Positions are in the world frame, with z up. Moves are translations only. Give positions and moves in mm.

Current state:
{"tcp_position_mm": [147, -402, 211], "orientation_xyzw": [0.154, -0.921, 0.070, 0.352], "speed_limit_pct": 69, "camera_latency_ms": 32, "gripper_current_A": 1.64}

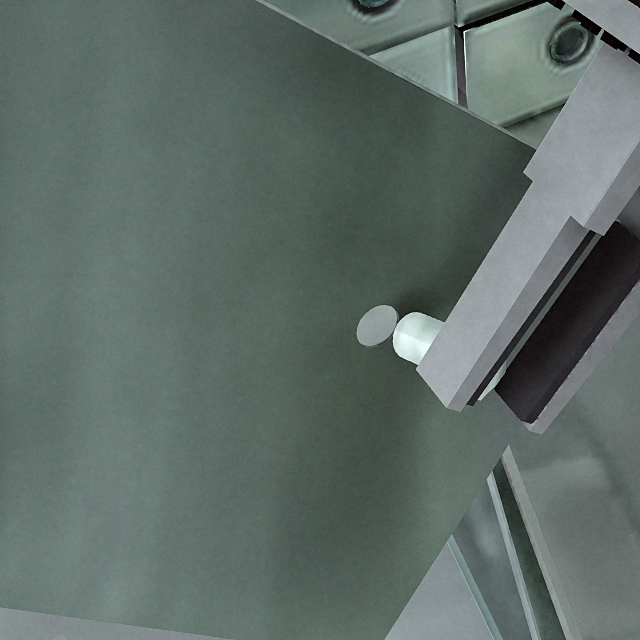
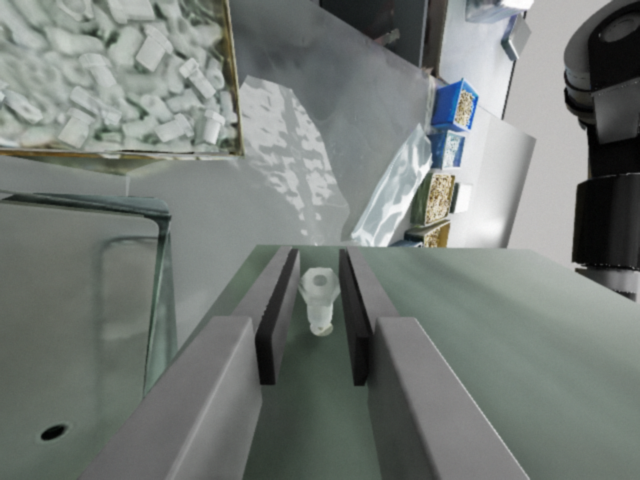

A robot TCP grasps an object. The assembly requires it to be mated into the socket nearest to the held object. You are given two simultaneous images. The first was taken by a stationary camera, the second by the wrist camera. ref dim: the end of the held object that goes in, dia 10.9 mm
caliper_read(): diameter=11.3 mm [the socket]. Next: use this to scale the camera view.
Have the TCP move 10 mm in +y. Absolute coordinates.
[147, -392, 211]
